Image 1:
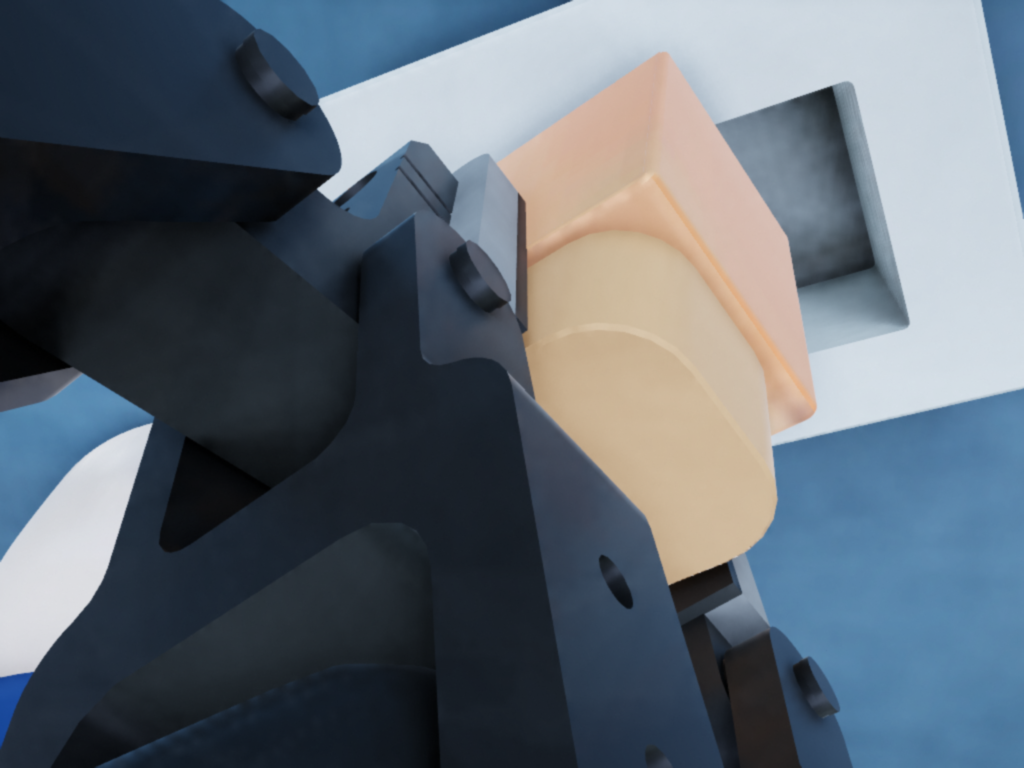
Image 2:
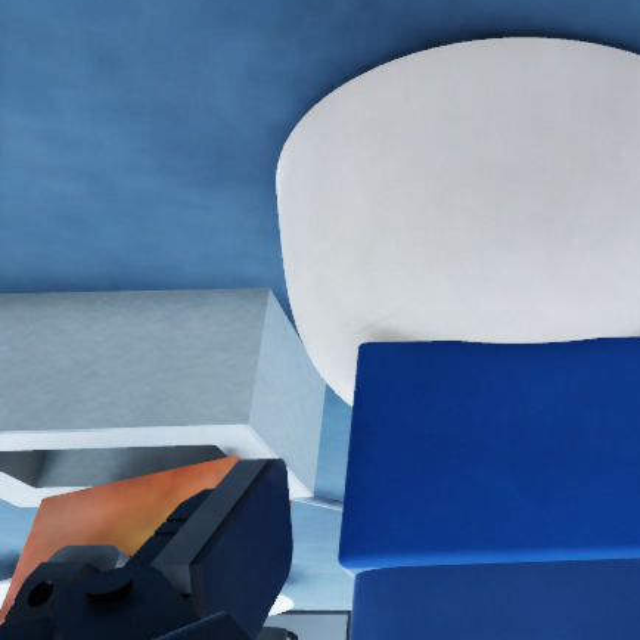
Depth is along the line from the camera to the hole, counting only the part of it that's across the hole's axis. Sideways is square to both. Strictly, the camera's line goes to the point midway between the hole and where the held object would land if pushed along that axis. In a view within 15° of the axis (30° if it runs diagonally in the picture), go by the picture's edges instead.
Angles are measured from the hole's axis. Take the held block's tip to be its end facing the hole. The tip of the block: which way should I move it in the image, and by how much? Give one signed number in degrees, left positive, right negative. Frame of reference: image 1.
-7°

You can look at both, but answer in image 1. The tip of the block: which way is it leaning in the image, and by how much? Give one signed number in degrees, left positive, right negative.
7°

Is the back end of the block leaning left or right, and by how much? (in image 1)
Right, 7°

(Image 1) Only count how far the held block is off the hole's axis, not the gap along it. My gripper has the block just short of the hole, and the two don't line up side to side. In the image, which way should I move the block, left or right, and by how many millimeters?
Right, 14.9 mm

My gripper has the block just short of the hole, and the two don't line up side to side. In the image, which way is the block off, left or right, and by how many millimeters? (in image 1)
Left, 14.9 mm

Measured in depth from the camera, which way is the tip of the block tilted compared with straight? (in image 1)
Toward the camera

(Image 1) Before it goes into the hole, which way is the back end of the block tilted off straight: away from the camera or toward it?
The back end is tilted 11° away from the camera.

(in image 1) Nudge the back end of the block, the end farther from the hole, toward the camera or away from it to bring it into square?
Toward the camera

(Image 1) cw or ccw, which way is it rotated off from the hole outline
ccw

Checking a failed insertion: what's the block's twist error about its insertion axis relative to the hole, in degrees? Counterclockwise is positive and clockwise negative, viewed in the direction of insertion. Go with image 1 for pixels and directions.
15°
